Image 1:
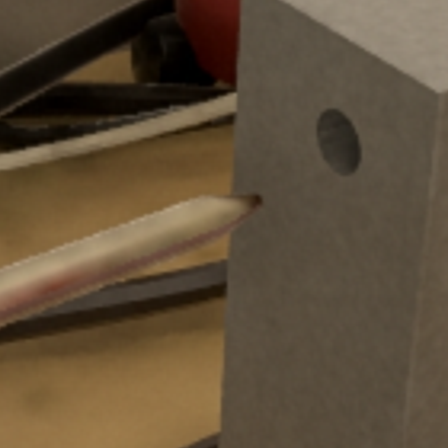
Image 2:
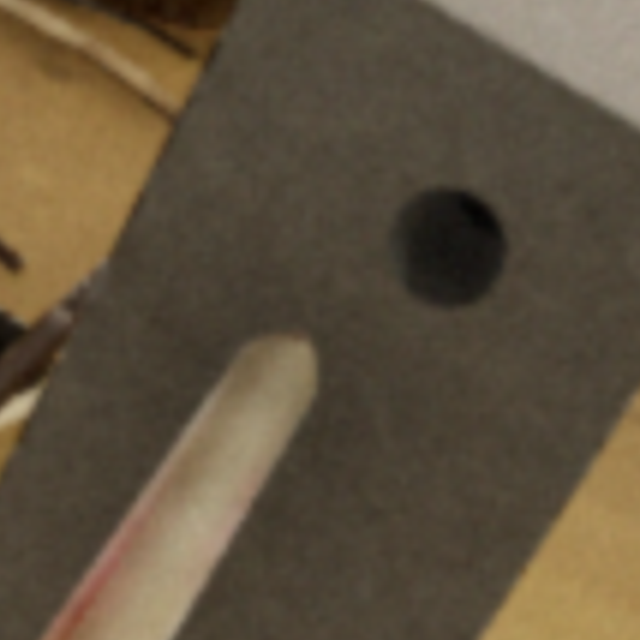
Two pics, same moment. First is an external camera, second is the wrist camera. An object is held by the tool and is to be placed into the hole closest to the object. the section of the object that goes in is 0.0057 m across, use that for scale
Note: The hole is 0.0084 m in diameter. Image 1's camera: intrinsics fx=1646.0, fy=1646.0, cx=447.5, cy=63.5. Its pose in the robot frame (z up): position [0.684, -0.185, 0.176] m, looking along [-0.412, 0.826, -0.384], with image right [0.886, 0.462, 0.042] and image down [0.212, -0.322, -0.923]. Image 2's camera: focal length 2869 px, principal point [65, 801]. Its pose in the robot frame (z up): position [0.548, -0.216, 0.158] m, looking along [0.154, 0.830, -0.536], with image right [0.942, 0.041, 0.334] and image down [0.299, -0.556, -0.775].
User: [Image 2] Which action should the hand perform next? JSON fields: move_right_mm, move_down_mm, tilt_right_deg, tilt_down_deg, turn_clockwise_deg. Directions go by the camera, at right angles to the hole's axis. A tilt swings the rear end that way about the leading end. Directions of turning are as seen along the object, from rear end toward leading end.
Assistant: {"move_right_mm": 8.1, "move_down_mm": -5.2, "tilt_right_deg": -6, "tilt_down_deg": 0, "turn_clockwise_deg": 0}
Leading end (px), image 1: [257, 201]
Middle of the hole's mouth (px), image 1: [338, 142]
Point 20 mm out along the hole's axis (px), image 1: [201, 188]
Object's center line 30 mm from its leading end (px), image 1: [52, 279]
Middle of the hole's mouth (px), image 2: [445, 249]
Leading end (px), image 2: [297, 342]
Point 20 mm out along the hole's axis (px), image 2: [368, 332]
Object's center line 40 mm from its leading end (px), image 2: [164, 553]
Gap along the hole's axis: 7.9 mm
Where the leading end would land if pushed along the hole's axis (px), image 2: [329, 309]
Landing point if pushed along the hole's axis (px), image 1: [308, 183]
